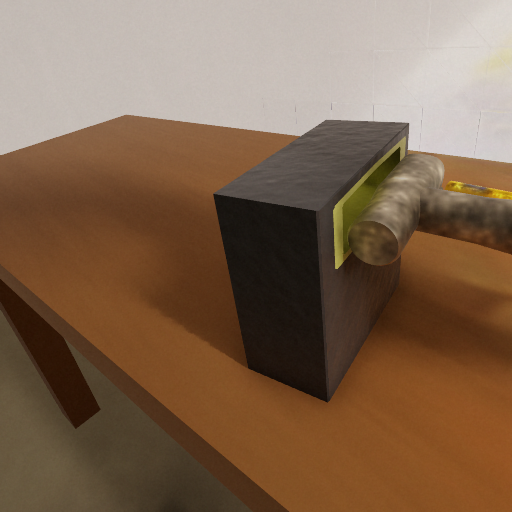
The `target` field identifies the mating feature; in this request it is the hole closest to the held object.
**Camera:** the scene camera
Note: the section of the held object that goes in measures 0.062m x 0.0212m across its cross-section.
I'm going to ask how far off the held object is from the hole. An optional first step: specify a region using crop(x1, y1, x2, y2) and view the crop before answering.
crop(212, 90, 512, 390)
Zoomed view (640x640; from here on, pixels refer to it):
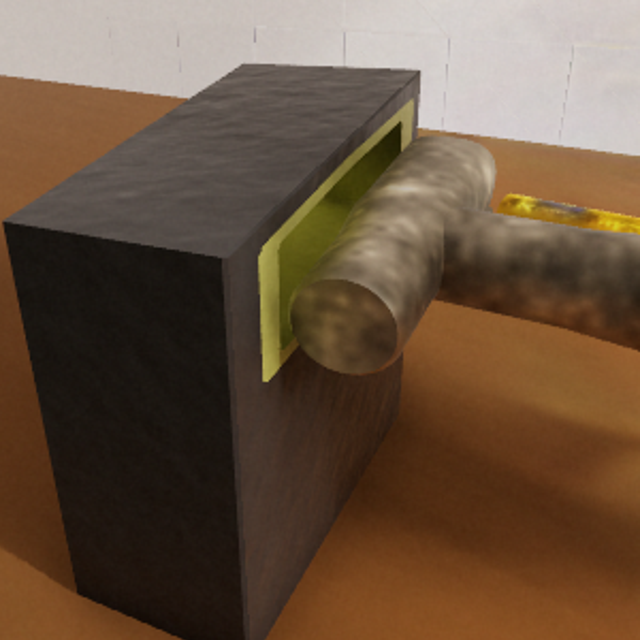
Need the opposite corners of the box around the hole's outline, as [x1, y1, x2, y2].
[277, 115, 402, 357]
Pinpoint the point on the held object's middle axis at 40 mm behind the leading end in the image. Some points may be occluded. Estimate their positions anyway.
(573, 278)
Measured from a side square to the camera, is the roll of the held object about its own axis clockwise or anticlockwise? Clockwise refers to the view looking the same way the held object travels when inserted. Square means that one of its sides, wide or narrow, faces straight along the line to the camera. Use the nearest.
Anticlockwise
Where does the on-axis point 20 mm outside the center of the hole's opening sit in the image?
(453, 239)
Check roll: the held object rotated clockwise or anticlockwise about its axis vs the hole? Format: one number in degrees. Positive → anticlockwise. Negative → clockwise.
+1
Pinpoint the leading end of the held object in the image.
(344, 233)
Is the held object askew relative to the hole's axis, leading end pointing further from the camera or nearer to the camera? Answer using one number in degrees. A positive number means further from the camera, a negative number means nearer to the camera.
-3
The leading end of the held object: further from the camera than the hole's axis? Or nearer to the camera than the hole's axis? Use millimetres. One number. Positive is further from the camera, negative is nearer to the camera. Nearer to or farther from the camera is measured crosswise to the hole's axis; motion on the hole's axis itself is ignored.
-2.6
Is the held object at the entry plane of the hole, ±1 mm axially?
Yes
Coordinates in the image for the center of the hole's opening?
(346, 225)
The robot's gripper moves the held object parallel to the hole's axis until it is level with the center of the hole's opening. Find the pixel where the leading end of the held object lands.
(341, 233)
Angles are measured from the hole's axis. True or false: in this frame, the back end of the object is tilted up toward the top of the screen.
False
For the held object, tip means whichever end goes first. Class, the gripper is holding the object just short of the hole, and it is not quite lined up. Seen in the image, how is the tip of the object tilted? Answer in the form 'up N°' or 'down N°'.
up 3°
